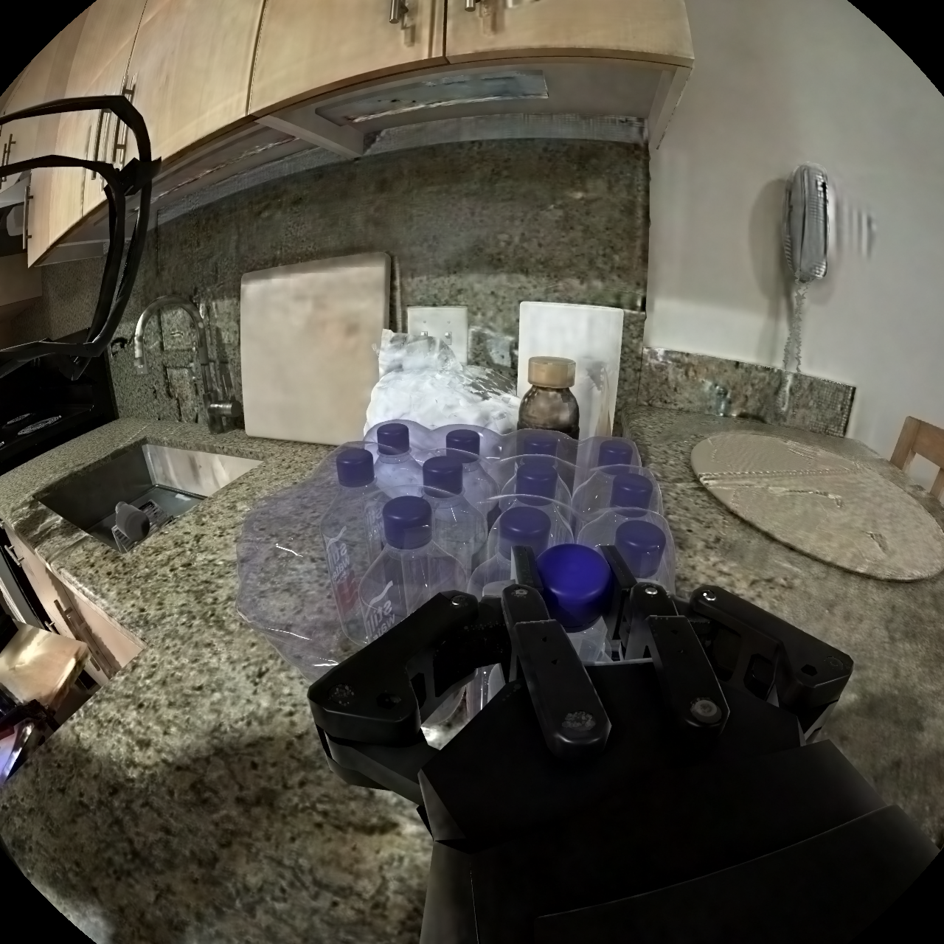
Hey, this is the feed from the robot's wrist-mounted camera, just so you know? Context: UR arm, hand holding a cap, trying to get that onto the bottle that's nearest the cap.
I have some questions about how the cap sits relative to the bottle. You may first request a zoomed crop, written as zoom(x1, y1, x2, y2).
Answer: zoom(480, 510, 640, 670)
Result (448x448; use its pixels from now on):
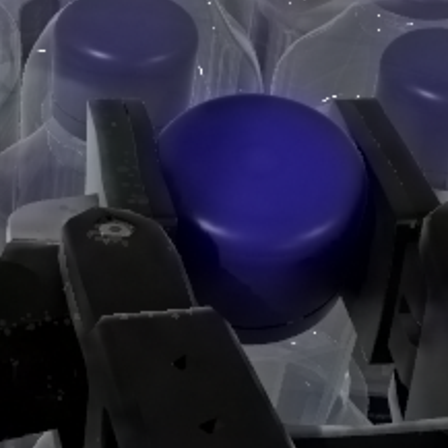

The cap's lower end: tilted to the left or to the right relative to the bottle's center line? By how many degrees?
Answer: 0°

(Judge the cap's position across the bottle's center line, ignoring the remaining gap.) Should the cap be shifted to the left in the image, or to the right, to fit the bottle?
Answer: It should be shifted to the right.

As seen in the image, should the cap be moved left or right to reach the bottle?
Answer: Right

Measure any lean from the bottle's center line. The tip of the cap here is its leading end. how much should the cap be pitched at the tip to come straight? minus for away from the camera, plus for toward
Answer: +9°

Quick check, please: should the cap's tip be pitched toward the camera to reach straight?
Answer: Yes

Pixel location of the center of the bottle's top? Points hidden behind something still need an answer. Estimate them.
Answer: [282, 301]

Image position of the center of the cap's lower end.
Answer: [243, 260]

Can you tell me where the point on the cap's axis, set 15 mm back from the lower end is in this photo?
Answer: [255, 188]

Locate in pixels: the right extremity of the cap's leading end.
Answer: [345, 278]

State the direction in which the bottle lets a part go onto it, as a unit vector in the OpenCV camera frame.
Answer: [-0.01, 0.91, 0.41]

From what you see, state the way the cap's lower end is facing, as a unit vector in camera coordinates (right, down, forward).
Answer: [0.05, 0.84, 0.55]

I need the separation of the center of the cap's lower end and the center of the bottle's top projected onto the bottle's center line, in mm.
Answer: 4.6

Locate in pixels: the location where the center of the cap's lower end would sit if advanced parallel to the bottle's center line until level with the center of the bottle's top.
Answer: [238, 284]
